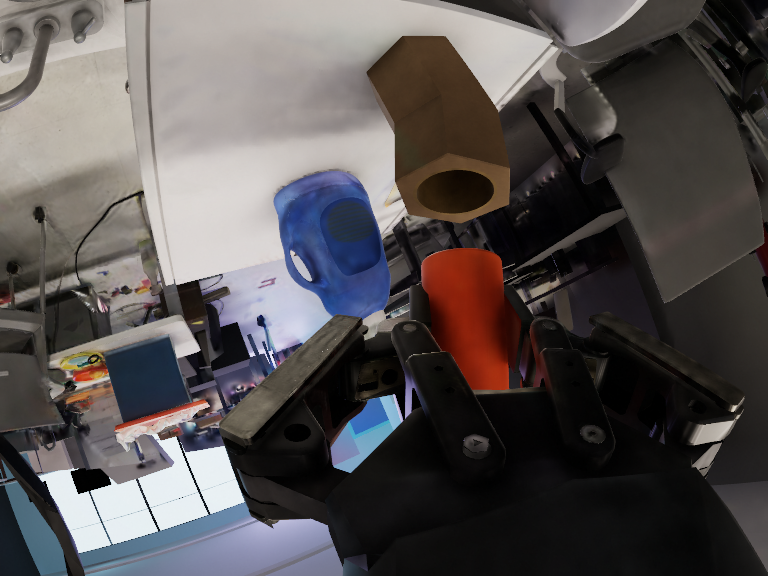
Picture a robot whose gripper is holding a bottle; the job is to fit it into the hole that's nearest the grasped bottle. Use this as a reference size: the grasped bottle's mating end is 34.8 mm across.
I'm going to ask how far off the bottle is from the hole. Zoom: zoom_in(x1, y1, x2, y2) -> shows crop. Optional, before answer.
zoom_in(320, 130, 630, 440)
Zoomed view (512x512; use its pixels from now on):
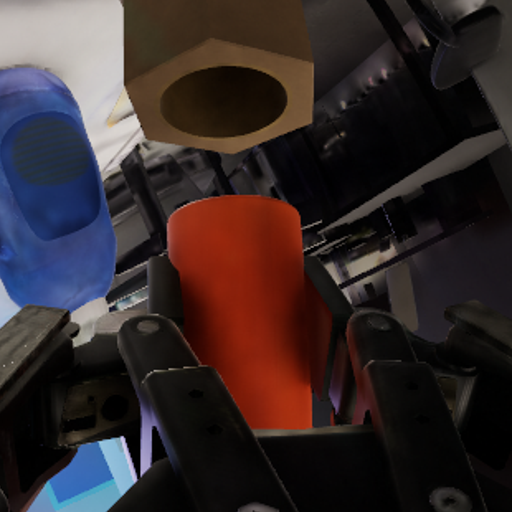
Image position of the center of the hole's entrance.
(223, 104)
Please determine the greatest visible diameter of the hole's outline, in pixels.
128
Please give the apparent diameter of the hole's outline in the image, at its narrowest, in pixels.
71
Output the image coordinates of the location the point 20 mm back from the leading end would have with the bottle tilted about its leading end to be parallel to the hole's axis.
(238, 290)
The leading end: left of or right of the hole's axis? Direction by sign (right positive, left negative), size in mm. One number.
0.1
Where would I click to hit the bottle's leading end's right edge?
(299, 213)
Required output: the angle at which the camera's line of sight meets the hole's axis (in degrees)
56.4
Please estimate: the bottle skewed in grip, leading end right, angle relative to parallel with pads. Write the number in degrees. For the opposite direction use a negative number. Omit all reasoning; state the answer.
-0.2
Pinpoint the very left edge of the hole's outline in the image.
(159, 110)
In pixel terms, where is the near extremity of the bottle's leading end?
(231, 192)
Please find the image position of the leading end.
(233, 217)
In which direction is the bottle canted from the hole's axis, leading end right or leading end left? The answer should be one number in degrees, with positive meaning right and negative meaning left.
0.7
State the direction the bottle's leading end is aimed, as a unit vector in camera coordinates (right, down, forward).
[0.01, -0.96, 0.28]
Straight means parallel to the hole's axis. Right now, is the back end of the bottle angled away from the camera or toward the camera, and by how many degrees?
Away from the camera, 4.3 degrees
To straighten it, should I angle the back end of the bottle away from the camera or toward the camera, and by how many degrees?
Toward the camera, 4.3 degrees
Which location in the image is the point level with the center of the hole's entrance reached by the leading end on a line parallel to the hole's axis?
(223, 100)
